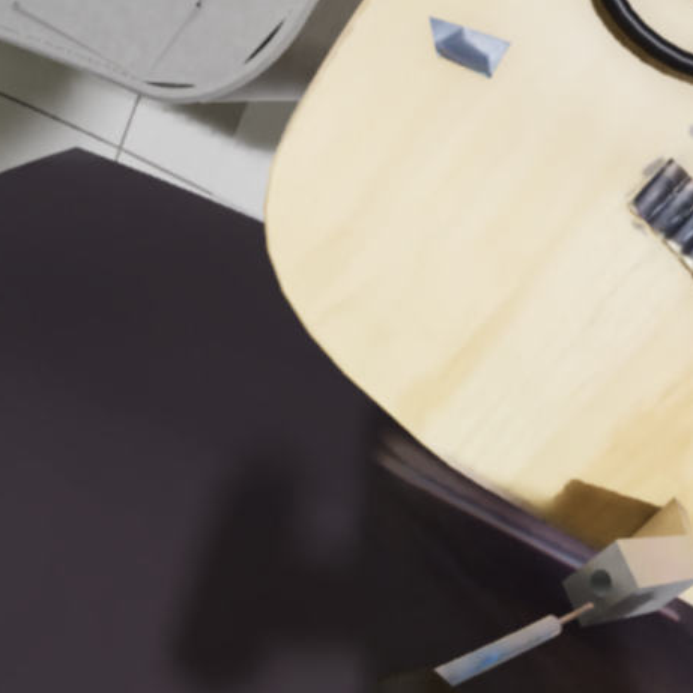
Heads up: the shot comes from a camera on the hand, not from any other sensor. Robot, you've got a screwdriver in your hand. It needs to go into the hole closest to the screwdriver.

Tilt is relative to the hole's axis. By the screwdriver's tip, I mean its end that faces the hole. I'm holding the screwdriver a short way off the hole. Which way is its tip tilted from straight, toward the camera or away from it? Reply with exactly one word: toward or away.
toward

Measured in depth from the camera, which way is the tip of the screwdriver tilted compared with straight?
Toward the camera
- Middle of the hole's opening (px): (600, 582)

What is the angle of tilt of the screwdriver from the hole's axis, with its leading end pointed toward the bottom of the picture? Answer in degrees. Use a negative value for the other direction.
-13.7

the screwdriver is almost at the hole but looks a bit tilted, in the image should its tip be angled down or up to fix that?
its tip should be angled down.
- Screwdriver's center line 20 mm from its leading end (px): (538, 632)
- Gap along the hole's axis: 9.7 mm
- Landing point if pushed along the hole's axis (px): (612, 601)
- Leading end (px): (591, 605)

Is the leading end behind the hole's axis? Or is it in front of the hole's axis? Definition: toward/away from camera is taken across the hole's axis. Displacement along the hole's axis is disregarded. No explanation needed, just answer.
In front
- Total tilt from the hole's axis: 15.4 degrees
